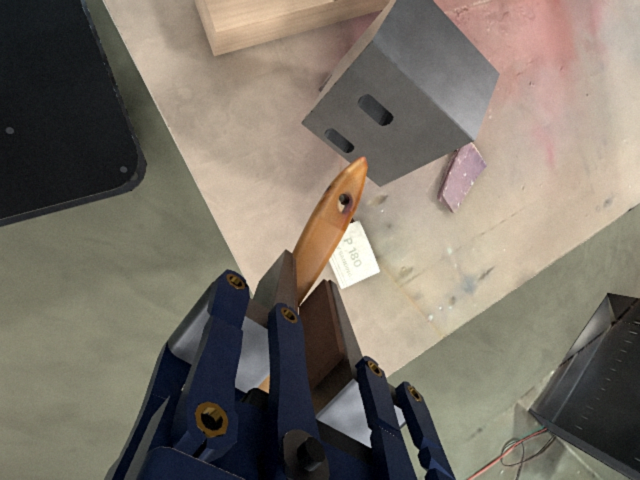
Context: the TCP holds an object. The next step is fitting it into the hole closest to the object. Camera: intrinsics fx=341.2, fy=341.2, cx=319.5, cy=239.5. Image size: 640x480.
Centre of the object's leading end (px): (363, 157)
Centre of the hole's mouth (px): (375, 110)
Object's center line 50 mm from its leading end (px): (325, 228)
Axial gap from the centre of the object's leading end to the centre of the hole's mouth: 32.4 mm
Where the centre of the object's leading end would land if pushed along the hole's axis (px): (384, 118)

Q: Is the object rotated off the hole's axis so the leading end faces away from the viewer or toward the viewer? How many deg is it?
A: Toward, 1°
